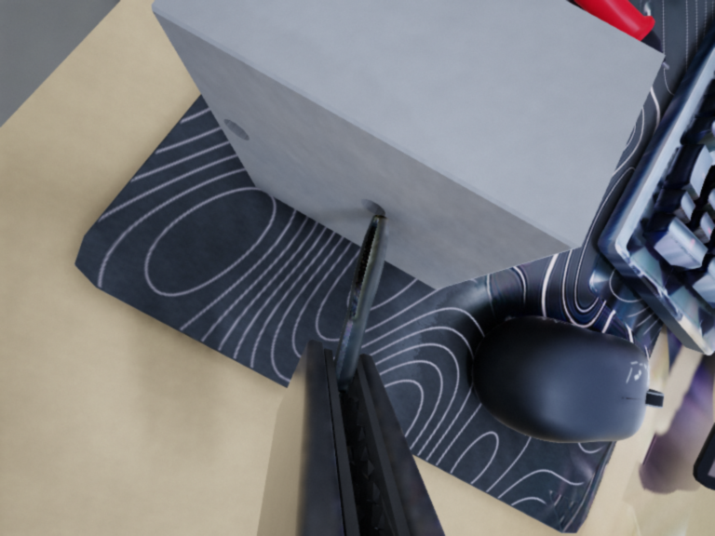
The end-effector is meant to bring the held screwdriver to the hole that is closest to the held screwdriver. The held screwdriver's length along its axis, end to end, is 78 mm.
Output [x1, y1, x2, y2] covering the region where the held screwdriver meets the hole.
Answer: [270, 170, 450, 350]
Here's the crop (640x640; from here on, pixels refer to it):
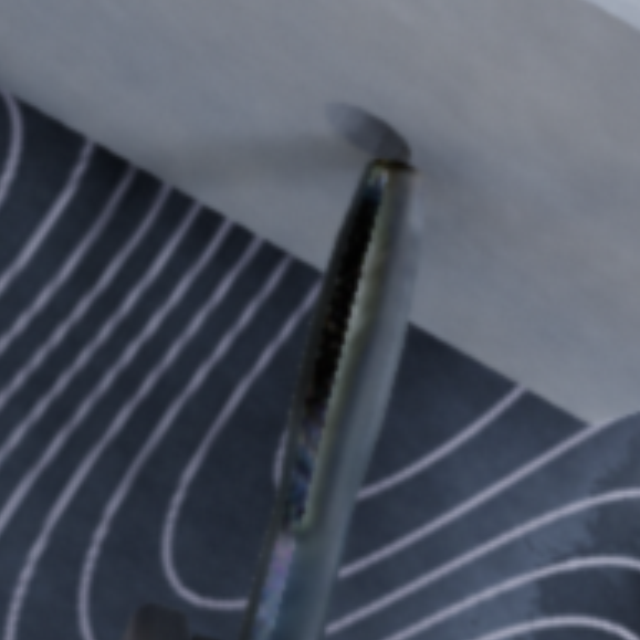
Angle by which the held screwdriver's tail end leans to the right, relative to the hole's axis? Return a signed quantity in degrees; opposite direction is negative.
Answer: 14
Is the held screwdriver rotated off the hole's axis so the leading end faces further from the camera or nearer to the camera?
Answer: Further
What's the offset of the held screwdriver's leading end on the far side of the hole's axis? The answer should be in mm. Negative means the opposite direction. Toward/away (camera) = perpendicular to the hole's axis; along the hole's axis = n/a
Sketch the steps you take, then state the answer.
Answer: Leading end at [396, 173], hole at [367, 132]
Gap along the axis ≈ 2.0 mm
Pushed straight in, it lands at [408, 152]
Its miss has a component of 4.5 px nearer to the camera
Scale that way ≈ 4.65 px/mm
Offset = 4.5 / 4.65 = 1.0 mm
=> -1.0
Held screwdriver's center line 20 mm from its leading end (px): [331, 421]
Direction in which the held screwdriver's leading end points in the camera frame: [0.25, -0.94, 0.22]
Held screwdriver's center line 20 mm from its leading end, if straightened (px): [266, 396]
